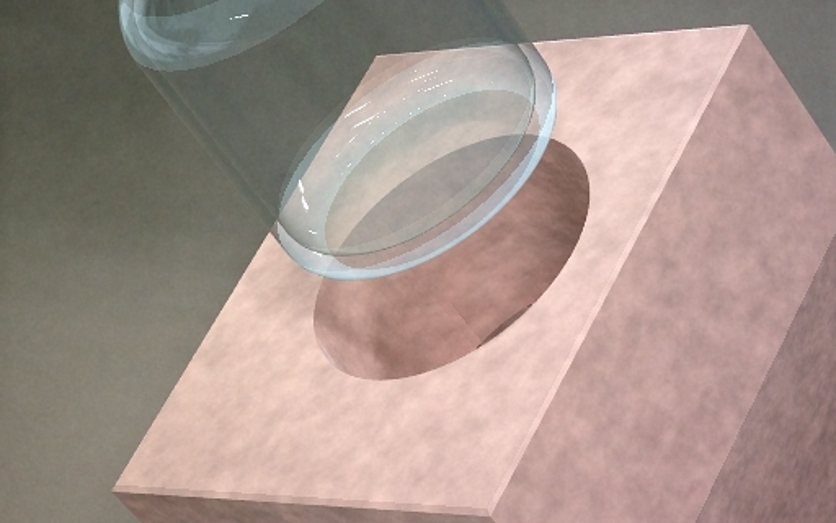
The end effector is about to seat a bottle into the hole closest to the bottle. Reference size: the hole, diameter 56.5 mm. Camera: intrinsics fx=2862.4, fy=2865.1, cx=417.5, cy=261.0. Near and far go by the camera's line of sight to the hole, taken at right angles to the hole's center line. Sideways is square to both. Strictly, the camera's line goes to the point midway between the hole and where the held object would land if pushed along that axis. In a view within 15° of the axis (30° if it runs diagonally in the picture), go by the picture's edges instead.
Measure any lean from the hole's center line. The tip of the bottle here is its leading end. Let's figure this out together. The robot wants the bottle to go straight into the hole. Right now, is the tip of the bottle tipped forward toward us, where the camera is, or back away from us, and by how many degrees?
Forward toward us, 3 degrees.
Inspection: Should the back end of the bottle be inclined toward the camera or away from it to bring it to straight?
The back end should be inclined 3° toward the camera.
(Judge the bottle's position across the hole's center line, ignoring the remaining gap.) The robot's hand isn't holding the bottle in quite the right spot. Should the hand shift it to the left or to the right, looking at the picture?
It should shift it to the left.
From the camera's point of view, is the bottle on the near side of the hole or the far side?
The far side.
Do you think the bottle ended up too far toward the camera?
No
